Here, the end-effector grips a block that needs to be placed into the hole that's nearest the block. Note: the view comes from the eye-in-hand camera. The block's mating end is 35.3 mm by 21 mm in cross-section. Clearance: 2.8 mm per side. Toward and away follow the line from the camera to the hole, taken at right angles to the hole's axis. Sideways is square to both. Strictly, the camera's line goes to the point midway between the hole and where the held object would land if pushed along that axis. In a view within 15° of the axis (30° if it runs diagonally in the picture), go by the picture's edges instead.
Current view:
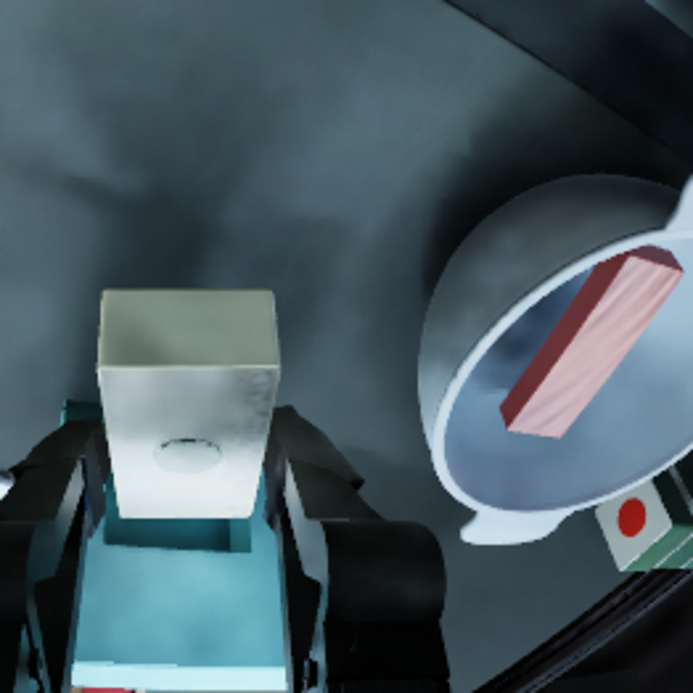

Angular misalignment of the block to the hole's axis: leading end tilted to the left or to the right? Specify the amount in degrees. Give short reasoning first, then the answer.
Leading end at (185, 484)
50 mm back along its center line: (188, 380)
If it were straight, that would be at (235, 386)
The difference has a component of 44.6 px to the left
At about 4.5 px/mm, that's 44.6 / 4.5 = 9.9 mm
Its back end leans asin(9.9 / 50) = 11° that way, so its leading end points to the right
Final answer: right, 11°

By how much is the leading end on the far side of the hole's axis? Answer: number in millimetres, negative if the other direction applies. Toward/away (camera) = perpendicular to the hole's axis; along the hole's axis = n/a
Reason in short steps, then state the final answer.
Leading end at (185, 484), hole at (178, 505)
Gap along the axis ≈ 6.7 mm
Pushed straight in, it lands at (179, 494)
Its miss has a component of 10.5 px further from the camera
Scale that way ≈ 3.15 px/mm
Offset = 10.5 / 3.15 = 3.3 mm
Final answer: 3.3
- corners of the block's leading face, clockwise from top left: (122, 451), (247, 450), (251, 518), (120, 518)
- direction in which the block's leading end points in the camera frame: [0.00, 0.65, 0.76]
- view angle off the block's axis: 27°
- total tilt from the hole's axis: 12°
